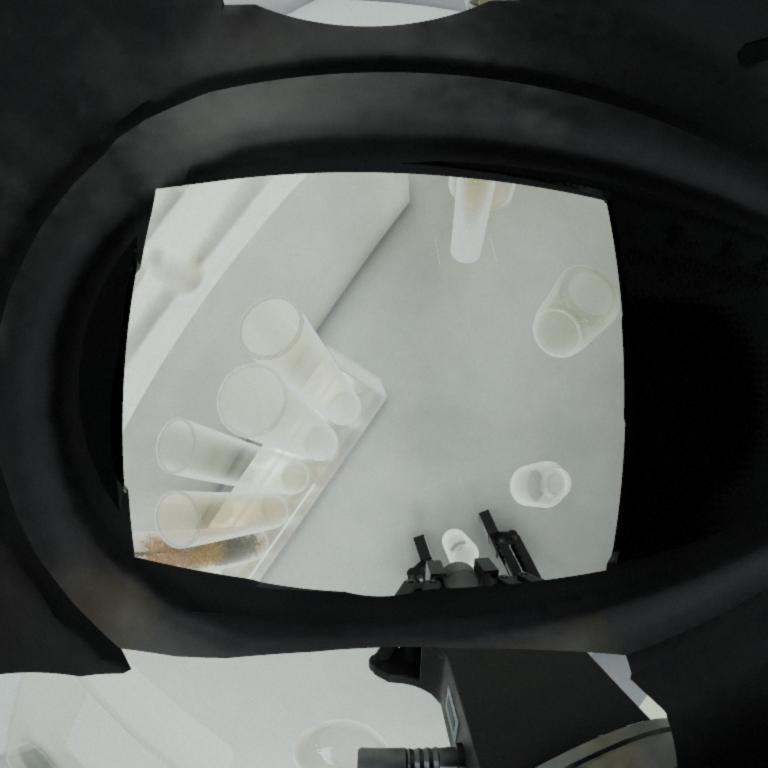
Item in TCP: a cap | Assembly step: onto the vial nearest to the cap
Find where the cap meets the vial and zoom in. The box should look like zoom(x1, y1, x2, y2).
zoom(420, 510, 520, 610)
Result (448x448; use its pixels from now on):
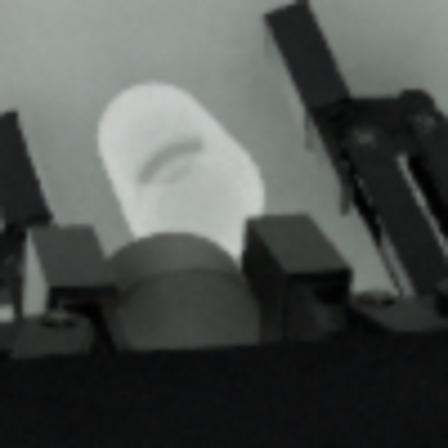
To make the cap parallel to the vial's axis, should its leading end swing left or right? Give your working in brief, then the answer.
Leading end at (162, 302)
10 mm back along its center line: (178, 337)
If it were straight, that would be at (170, 321)
The difference has a component of 8.6 px right
At about 8.5 px/mm, that's 8.6 / 8.5 = 1.0 mm
Its tail end leans asin(1.0 / 10) = 6° that way, so its leading end points left
Answer: right
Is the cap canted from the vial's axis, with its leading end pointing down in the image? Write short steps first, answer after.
Leading end at (162, 302)
10 mm back along its center line: (178, 337)
If it were straight, that would be at (170, 321)
The difference has a component of 17.3 px down in the image
At about 7.94 px/mm, that's 17.3 / 7.94 = 2.2 mm
Its tail end leans asin(2.2 / 10) = 13° that way, so its leading end points up in the image
Answer: no
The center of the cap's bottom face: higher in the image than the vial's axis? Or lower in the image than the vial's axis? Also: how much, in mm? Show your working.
Leading end at (162, 302), vial at (204, 216)
Gap along the axis ≈ 27.6 mm
Pushed straight on, it lands at (143, 257)
Its miss has a component of 38.7 px down in the image
Scale that way ≈ 6.87 px/mm
Offset = 38.7 / 6.87 = 5.6 mm
Answer: 5.6 mm lower
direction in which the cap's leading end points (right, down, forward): [-0.01, 0.05, 1.00]
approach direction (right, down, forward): [0.09, 0.27, 0.96]
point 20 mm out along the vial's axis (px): (223, 243)
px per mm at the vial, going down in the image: 6.9
